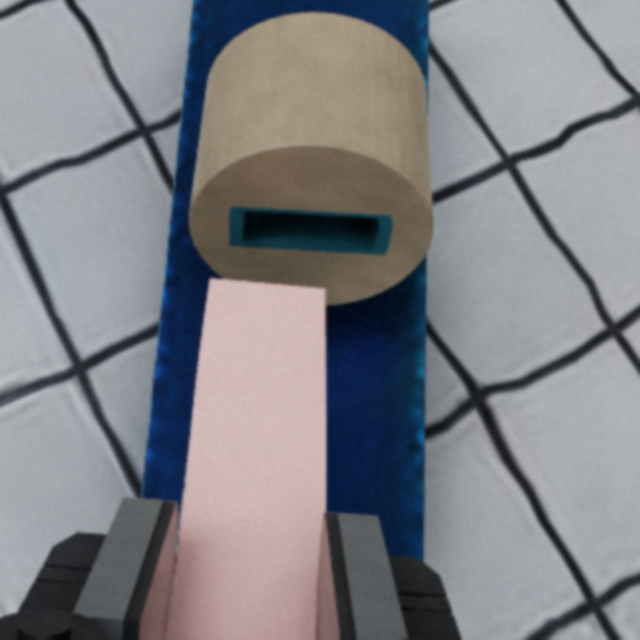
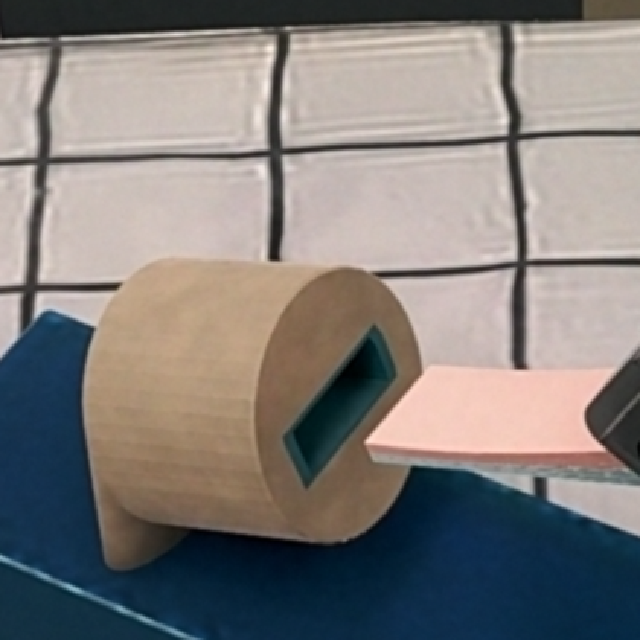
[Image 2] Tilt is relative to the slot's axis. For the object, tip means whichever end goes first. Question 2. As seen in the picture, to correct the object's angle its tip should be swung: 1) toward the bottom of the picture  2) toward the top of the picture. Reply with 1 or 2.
2
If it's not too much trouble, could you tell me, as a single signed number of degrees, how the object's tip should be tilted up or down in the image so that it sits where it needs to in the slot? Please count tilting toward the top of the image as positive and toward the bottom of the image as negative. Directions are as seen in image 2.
+3°
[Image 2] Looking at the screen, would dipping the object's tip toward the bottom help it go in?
No
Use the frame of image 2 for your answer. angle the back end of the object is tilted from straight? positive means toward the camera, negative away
+3°
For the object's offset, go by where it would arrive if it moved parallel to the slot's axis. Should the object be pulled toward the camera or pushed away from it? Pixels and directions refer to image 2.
pushed
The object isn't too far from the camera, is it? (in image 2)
No, it isn't.
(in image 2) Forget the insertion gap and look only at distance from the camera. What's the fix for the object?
Move it away from the camera.
